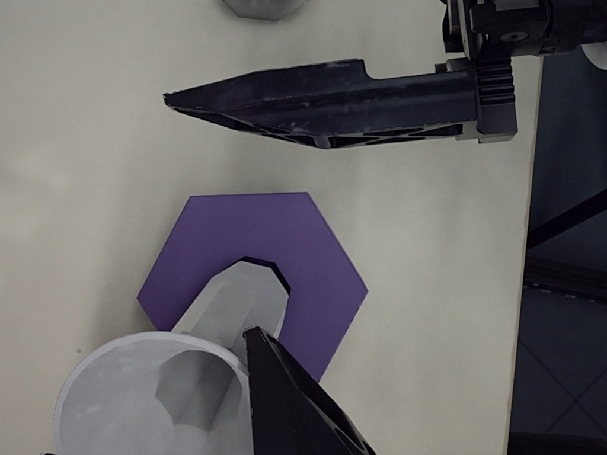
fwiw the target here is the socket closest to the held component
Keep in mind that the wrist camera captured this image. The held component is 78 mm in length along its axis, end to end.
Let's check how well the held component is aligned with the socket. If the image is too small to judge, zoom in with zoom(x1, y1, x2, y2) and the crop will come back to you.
zoom(100, 150, 380, 430)
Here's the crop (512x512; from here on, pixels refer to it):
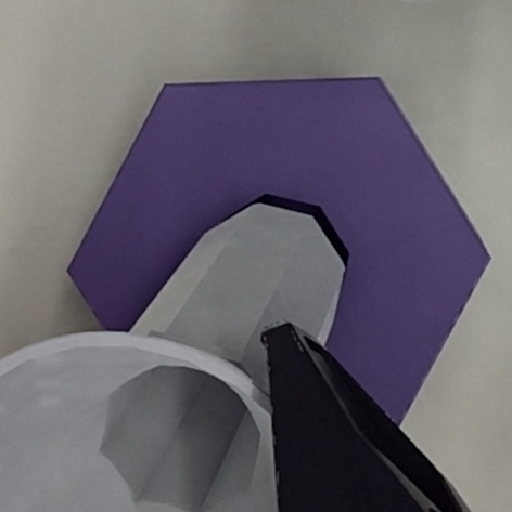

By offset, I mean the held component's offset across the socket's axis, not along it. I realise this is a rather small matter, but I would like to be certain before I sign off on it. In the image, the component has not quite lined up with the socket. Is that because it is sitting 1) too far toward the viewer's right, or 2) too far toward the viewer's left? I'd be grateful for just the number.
1

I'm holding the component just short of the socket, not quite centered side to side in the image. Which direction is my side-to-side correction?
Leftward.

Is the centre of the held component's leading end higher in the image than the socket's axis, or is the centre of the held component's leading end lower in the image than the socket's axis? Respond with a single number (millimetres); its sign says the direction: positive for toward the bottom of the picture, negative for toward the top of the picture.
-1.9

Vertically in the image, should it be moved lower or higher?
Lower

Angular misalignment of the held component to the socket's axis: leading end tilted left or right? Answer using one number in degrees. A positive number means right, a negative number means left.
5

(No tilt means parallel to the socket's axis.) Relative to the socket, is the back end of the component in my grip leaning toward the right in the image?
No

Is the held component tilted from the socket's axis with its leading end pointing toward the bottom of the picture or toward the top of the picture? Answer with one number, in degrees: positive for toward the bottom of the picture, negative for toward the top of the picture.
-11

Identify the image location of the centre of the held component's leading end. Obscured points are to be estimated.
(273, 269)

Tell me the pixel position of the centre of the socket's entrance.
(277, 264)

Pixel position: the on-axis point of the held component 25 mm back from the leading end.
(240, 330)

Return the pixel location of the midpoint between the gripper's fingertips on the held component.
(103, 471)

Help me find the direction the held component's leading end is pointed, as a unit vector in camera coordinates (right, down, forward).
[0.11, -0.24, 0.96]

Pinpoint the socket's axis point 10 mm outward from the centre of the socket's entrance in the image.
(271, 273)

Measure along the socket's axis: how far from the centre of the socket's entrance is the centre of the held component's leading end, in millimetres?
Hard to tell when looking along the axis: about 0 to 20 mm. A look from the side would help.

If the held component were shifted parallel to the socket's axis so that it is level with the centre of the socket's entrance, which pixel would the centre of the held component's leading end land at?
(284, 254)

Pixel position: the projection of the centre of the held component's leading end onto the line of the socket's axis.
(266, 281)

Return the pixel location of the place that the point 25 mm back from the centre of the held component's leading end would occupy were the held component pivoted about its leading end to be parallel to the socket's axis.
(255, 295)
